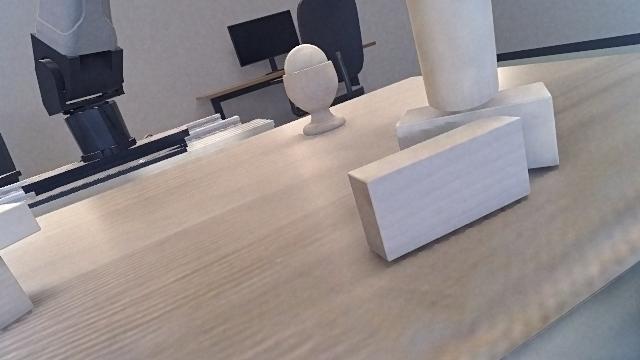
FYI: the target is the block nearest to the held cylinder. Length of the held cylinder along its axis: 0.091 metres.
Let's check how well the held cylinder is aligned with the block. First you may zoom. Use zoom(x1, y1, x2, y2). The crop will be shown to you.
zoom(330, 0, 590, 260)
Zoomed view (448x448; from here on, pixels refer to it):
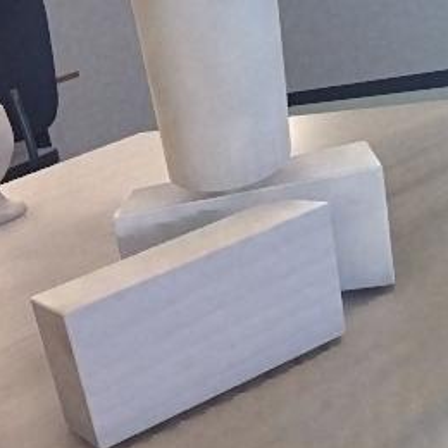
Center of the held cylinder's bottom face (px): (227, 160)
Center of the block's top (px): (237, 178)
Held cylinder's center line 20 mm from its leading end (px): (215, 87)
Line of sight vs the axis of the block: 77 degrees
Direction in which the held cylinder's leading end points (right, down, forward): [0.35, 0.76, 0.55]
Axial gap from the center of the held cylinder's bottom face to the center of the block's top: 5.2 mm
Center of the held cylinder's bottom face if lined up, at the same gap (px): (234, 159)
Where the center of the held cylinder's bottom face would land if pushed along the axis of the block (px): (231, 180)
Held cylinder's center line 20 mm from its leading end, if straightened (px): (213, 82)
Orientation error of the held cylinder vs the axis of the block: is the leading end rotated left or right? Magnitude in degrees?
1 degree left
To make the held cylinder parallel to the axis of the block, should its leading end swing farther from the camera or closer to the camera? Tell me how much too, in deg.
17 degrees closer
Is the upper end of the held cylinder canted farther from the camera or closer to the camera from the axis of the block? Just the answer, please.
Closer
